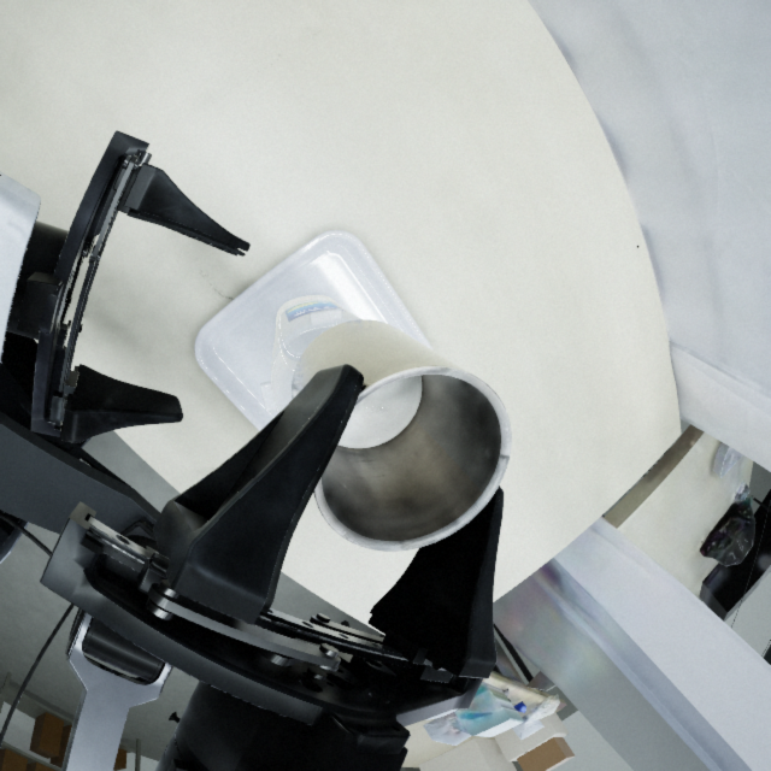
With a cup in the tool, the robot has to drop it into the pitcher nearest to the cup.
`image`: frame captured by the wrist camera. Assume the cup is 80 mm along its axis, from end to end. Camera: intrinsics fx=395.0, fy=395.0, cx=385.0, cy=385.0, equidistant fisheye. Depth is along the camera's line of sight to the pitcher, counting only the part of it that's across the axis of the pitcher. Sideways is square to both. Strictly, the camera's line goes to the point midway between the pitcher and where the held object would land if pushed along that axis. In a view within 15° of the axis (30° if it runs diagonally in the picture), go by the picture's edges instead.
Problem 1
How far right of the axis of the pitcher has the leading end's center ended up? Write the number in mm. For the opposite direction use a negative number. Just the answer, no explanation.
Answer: +9.8
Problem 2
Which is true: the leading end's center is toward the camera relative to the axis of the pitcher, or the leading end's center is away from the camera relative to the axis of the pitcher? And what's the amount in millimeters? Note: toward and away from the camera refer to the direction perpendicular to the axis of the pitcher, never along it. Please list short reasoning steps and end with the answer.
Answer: Leading end at (361, 388), pitcher at (340, 388)
Gap along the axis ≈ 29.4 mm
Pushed straight in, it lands at (349, 370)
Its miss has a component of 11.2 px toward the camera
Scale that way ≈ 1.62 px/mm
Offset = 11.2 / 1.62 = 6.9 mm
Final answer: toward, 6.9 mm
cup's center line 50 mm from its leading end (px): (392, 431)
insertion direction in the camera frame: [-0.28, -0.34, 0.90]
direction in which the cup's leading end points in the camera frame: [-0.30, -0.33, 0.90]
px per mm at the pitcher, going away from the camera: 1.6
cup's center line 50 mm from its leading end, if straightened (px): (390, 432)
